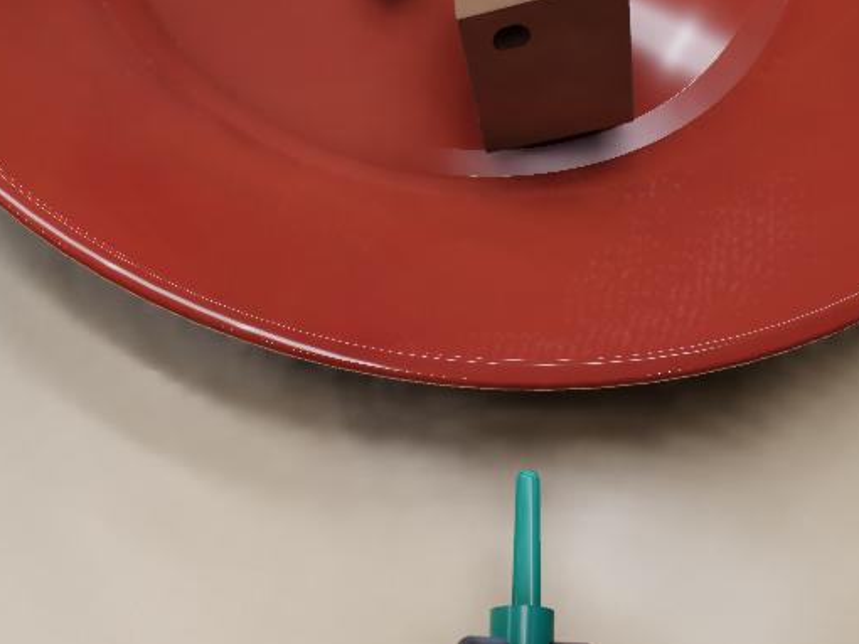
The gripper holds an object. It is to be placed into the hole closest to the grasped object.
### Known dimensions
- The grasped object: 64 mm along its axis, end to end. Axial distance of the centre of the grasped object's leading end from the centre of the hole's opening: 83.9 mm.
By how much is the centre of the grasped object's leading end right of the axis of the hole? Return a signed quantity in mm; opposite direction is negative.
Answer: -3.7

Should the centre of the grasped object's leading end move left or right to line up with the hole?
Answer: right

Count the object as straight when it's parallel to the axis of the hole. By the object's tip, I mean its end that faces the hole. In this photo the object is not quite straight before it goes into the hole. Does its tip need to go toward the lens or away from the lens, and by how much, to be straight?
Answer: Away from the lens, 7°

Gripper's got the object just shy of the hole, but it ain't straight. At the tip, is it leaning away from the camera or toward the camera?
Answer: Toward
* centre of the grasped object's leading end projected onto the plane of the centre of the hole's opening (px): [490, 41]
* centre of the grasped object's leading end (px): [527, 471]
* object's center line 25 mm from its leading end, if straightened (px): [541, 625]

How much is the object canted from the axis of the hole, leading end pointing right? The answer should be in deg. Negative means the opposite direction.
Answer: +6

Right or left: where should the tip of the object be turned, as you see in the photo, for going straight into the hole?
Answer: left
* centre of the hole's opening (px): [511, 37]
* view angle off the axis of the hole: 46 degrees
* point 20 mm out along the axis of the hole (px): [520, 129]
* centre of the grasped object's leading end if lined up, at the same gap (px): [552, 468]
